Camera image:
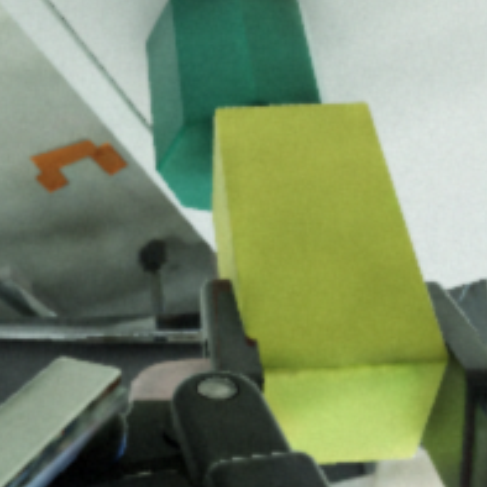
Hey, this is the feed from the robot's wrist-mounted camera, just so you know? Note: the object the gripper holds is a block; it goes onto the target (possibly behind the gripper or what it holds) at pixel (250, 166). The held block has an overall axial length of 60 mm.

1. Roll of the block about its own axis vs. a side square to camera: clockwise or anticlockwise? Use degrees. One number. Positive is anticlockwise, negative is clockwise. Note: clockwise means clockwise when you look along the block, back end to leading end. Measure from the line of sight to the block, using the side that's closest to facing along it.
-13
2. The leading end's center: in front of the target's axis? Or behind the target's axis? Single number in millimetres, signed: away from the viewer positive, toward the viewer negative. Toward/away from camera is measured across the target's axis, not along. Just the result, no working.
-5.8
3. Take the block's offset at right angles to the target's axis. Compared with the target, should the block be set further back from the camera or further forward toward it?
Further back
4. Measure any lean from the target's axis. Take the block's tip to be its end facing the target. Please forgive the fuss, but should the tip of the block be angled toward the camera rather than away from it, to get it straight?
Yes
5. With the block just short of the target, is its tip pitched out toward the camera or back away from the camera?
Back away from the camera
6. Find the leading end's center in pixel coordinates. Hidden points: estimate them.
(285, 158)
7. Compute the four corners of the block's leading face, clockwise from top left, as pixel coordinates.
(214, 106), (368, 99), (348, 205), (211, 212)
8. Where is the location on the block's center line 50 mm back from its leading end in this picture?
(328, 366)
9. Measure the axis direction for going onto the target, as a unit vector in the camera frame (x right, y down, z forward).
[-0.07, -0.79, 0.61]
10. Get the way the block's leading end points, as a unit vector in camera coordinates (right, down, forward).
[-0.05, -0.70, 0.71]
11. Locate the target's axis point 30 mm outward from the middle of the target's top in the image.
(269, 288)
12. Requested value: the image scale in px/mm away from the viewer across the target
2.8
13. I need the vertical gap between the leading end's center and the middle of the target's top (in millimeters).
4.1 mm
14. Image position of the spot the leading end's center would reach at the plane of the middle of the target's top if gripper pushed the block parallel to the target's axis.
(282, 143)
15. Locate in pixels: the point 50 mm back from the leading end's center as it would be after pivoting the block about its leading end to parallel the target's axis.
(328, 386)
